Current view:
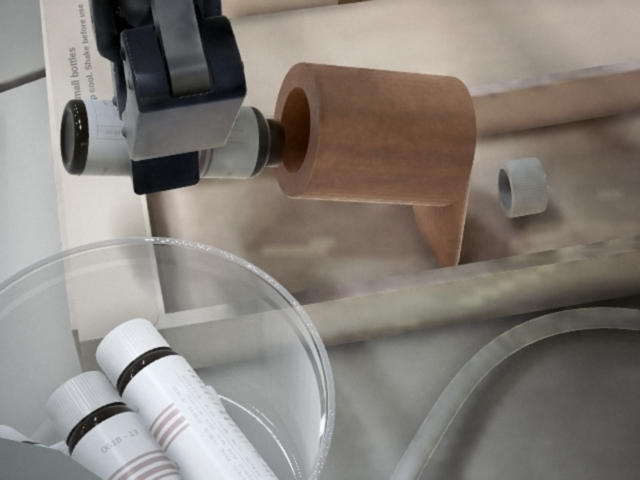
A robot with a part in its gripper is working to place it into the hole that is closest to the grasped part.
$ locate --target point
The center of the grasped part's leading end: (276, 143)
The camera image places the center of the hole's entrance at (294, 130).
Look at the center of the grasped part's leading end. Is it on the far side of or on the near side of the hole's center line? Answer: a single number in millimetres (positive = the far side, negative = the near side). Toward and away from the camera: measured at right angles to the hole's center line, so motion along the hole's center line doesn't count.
-4.5
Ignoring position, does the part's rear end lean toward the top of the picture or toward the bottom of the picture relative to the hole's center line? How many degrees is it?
Down, 2.1°
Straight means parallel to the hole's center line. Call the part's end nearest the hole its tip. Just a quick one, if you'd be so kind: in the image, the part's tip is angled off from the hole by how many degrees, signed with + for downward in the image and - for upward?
-2.1°
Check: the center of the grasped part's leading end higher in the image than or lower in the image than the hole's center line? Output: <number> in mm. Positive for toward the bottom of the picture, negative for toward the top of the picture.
4.7
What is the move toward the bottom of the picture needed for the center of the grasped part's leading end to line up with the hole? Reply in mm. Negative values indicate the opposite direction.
-4.7
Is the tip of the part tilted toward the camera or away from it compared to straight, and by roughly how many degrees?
Away from the camera, 2.6°
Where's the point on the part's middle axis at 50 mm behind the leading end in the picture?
(130, 138)
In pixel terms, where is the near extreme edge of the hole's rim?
(310, 131)
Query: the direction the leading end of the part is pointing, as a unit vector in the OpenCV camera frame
[0.91, 0.00, 0.41]
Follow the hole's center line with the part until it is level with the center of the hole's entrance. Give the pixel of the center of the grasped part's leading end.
(298, 144)
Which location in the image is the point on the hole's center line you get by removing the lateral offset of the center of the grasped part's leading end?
(272, 128)
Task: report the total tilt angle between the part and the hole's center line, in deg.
3.3°
